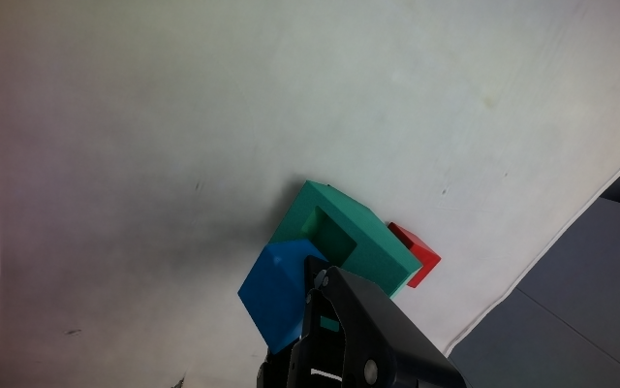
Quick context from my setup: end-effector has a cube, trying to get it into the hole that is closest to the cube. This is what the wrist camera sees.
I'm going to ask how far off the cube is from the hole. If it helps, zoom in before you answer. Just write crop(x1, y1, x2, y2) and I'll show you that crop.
crop(180, 98, 470, 388)
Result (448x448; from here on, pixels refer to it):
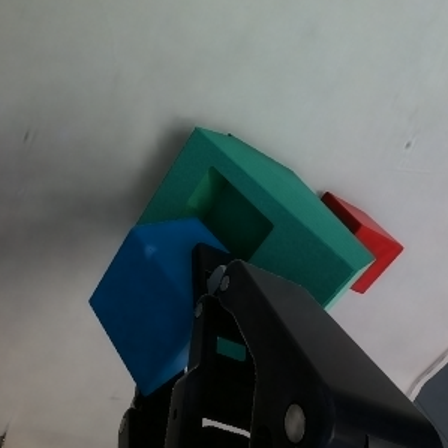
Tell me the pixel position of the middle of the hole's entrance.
(216, 228)
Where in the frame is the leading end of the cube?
(202, 280)
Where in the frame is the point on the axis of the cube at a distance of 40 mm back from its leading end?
(152, 302)
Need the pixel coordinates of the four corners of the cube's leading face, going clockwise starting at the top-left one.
(196, 215), (261, 284), (209, 350), (155, 277)
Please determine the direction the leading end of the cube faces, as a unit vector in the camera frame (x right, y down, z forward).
[0.58, 0.08, 0.81]
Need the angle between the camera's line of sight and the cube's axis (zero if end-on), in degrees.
38°
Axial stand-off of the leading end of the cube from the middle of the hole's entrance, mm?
4.2 mm
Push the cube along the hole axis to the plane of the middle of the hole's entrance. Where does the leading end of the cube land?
(207, 279)
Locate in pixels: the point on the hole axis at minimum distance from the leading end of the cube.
(211, 228)
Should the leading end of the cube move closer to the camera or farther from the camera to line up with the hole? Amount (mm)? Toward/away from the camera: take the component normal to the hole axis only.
Closer, 12.9 mm
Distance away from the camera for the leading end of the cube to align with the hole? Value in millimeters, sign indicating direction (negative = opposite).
-12.9
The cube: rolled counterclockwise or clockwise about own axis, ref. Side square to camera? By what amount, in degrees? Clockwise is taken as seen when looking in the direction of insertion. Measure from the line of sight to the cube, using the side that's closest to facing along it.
Counterclockwise, 25°
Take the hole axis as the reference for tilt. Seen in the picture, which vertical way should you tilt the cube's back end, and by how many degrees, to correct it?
Up, 3°
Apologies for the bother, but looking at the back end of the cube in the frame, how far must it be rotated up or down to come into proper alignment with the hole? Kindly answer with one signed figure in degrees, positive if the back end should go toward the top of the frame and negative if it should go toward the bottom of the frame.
+3°
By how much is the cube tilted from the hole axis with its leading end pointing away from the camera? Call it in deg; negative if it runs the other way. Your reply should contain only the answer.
1
